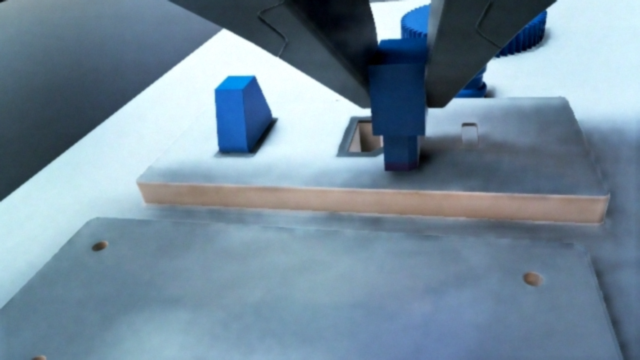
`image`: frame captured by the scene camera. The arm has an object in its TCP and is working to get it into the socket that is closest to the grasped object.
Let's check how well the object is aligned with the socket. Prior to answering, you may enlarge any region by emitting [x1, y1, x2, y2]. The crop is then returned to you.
[270, 20, 510, 260]
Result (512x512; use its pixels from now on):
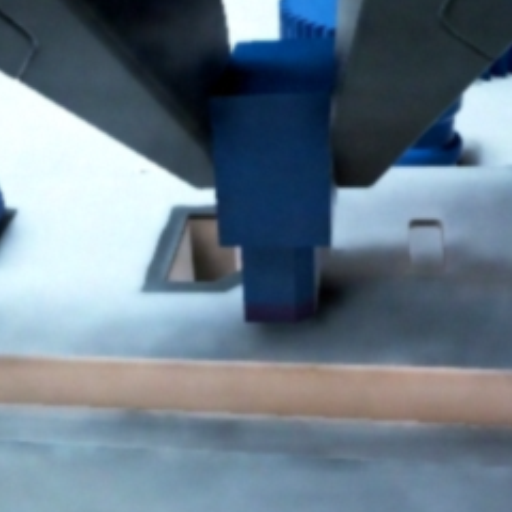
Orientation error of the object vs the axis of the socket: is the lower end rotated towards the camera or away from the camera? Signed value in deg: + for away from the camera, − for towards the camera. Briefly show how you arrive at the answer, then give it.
Lower end at (285, 288)
20 mm back along its center line: (280, 125)
If it were straight, that would be at (280, 130)
The difference has a component of 4.7 px away from the camera
At about 3.6 px/mm, that's 4.7 / 3.6 = 1.3 mm
Its top leans asin(1.3 / 20) = 4° that way, so its lower end points towards the camera
Answer: -4
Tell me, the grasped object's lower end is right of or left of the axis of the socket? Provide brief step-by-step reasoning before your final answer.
Lower end at (285, 288), socket at (213, 245)
Gap along the axis ≈ 1.4 mm
Pushed straight in, it lands at (285, 298)
Its miss has a component of 69.0 px right
Scale that way ≈ 8.0 px/mm
Offset = 69.0 / 8.0 = 8.6 mm
Answer: Right
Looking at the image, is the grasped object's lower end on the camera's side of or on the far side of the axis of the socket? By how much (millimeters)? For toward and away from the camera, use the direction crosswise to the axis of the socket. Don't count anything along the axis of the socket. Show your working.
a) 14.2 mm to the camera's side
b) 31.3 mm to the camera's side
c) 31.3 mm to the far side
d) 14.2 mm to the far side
Lower end at (285, 288), socket at (213, 245)
Gap along the axis ≈ 1.4 mm
Pushed straight in, it lands at (285, 298)
Its miss has a component of 56.6 px towards the camera
Scale that way ≈ 4.0 px/mm
Offset = 56.6 / 4.0 = 14.2 mm
Answer: a
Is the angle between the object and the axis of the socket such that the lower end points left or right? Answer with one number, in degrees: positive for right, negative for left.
0
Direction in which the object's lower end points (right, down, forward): [0.12, 0.86, 0.50]
